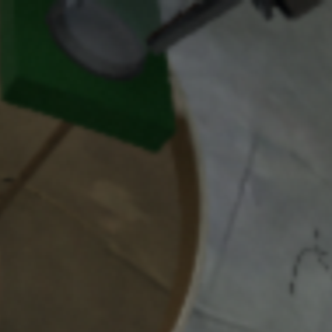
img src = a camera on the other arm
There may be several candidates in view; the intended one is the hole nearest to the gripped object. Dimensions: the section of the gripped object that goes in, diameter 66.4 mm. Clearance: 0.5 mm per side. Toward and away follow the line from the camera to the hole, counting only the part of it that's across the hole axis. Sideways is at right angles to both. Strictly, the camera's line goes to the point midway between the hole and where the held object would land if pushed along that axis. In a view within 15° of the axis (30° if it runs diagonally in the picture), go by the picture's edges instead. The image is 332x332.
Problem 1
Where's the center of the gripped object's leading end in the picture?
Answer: (104, 30)
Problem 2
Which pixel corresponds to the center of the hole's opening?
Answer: (97, 37)
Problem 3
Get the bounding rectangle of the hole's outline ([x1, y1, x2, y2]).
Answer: [53, 2, 139, 75]
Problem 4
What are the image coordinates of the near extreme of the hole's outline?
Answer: (80, 61)
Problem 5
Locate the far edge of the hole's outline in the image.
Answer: (112, 15)
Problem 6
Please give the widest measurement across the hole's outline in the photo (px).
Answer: 98 px
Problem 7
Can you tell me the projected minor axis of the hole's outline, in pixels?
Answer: 55 px
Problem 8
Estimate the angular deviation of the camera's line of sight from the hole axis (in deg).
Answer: 50°
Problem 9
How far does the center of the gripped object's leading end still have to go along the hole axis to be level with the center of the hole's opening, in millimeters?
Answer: Hard to tell at this size: about 0 to 19 mm. A closer look would help.
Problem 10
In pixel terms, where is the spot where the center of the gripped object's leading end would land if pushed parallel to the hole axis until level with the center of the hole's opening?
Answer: (100, 36)
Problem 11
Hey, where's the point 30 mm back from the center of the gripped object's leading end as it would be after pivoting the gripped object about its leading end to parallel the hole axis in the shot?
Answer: (122, 5)
